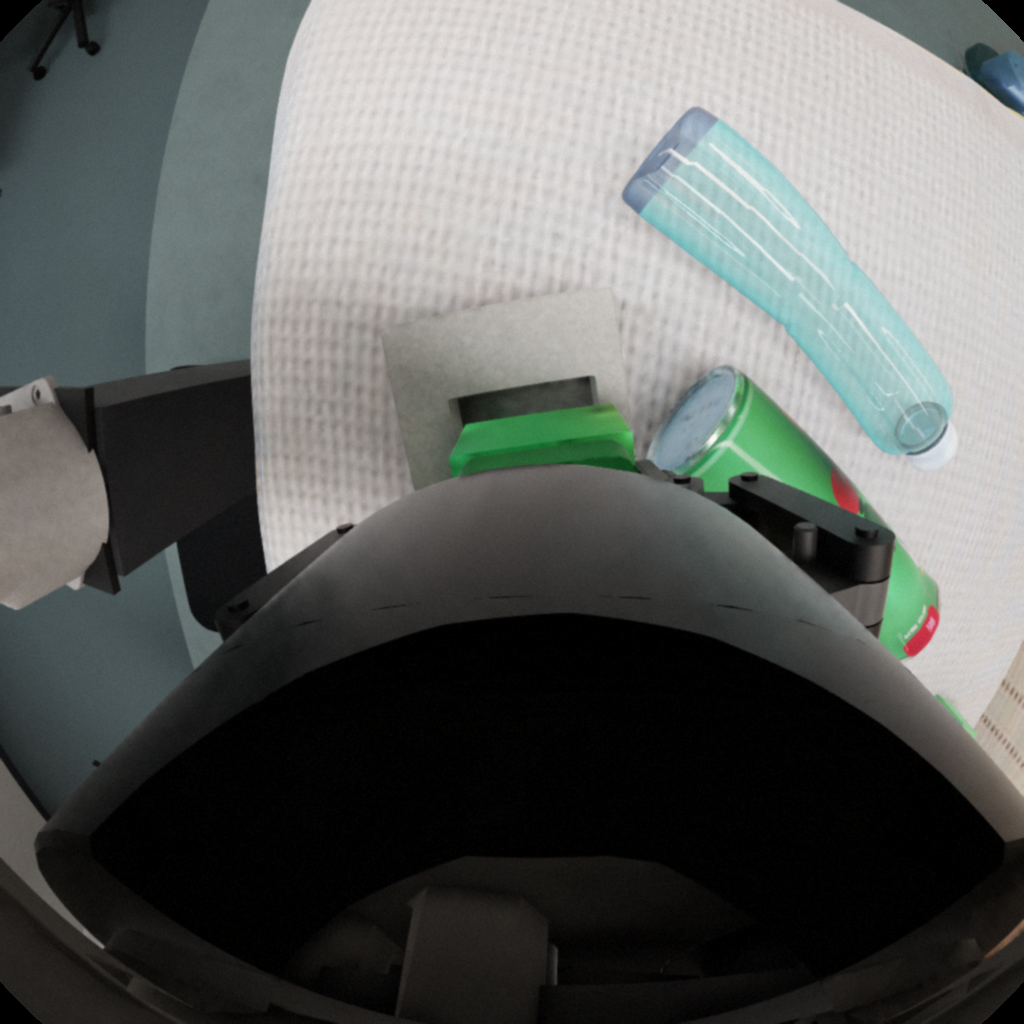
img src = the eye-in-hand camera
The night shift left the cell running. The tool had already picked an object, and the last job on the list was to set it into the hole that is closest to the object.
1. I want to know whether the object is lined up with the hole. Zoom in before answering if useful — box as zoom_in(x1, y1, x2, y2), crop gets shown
zoom_in(370, 350, 680, 660)
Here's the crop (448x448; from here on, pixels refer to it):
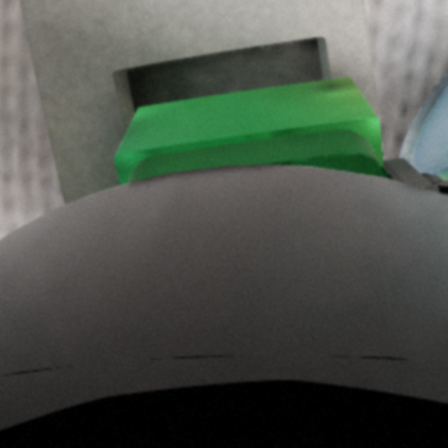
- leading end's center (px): x=258, y=191
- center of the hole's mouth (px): x=235, y=156
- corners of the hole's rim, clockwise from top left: x=111, y=71, x=325, y=36, x=350, y=238, x=152, y=267
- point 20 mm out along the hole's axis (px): x=235, y=173
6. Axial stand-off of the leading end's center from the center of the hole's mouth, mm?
Can't tell exactly from nearly end-on: probably 0 to 21 mm. A side view would settle it.
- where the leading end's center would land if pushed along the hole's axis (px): x=258, y=187
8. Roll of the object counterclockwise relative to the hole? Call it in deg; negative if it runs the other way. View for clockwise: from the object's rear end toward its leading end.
-1
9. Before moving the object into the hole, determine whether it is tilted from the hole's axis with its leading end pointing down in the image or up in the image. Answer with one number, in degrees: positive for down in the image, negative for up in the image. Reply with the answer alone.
-6
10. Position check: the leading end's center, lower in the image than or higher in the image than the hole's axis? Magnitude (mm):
lower, 9.5 mm
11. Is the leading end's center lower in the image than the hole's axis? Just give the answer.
yes
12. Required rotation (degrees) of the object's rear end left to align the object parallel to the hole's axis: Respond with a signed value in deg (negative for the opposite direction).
0
